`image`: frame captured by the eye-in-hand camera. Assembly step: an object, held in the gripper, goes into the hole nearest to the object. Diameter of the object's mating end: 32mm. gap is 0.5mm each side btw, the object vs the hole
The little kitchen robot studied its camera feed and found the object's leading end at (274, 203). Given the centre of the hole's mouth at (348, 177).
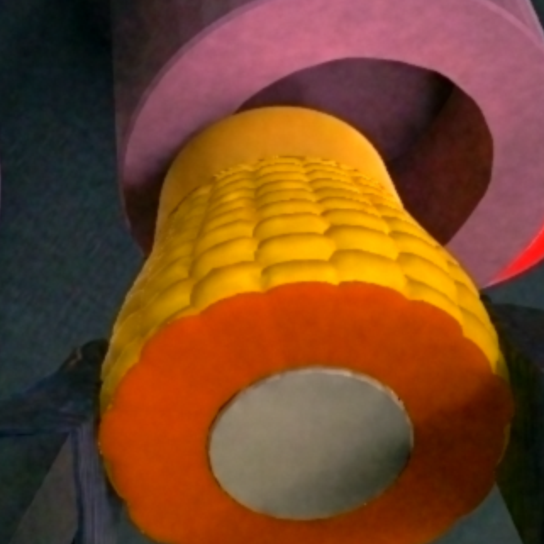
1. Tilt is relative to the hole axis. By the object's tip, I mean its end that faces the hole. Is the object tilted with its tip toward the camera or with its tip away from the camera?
It's tilted 5.6° with its tip away from the camera.
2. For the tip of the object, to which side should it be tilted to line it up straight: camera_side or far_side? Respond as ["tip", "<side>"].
["tip", "camera_side"]
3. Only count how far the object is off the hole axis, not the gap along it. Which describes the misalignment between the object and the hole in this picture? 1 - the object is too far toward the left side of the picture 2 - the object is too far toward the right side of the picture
1
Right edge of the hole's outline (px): (494, 148)
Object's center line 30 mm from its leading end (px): (300, 379)
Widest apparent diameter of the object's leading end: 233 px
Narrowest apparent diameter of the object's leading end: 190 px
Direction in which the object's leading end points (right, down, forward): [-0.04, -0.60, 0.80]
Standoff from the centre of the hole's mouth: 0.0023 m
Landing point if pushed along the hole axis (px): (272, 190)
